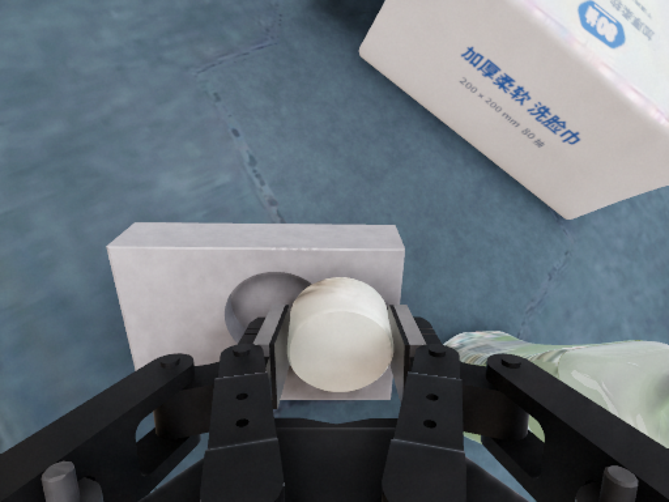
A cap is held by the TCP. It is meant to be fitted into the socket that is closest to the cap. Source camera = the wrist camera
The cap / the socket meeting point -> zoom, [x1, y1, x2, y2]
[120, 130, 460, 470]
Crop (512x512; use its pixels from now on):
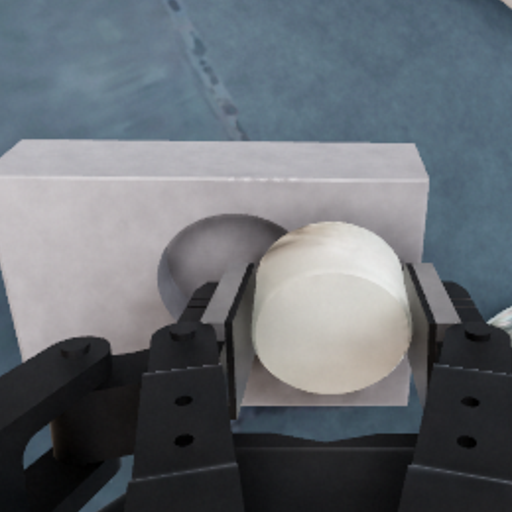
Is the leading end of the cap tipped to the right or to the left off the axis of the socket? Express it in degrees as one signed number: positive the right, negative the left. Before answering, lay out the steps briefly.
Leading end at [329, 286]
20 mm back along its center line: [332, 336]
If it were straight, that would be at [331, 335]
The difference has a component of 0.5 px to the right
At about 4.3 px/mm, that's 0.5 / 4.3 = 0.1 mm
Its tail end leans asin(0.1 / 20) = 0° that way
Answer: 0
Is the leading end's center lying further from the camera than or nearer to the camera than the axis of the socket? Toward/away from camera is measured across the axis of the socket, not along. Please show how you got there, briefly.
Leading end at [329, 286], socket at [237, 283]
Gap along the axis ≈ 3.0 mm
Pushed straight in, it lands at [329, 279]
Its miss has a component of 10.3 px nearer to the camera
Scale that way ≈ 3.16 px/mm
Offset = 10.3 / 3.16 = 3.3 mm
Answer: Nearer
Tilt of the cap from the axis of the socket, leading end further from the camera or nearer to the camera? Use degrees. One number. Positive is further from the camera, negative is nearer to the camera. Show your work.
If it were straight, the cap would be seen about 34° from end-on
It's seen about 36° from end-on
Its tail end leans 36 - 34 = 2° further from the camera, so its leading end points nearer to the camera
Answer: -2
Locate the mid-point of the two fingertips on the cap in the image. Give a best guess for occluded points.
[330, 306]
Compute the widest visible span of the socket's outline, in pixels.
160 px
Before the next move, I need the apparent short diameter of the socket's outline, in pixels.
132 px
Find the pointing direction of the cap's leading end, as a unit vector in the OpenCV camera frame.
[-0.02, -0.44, 0.90]
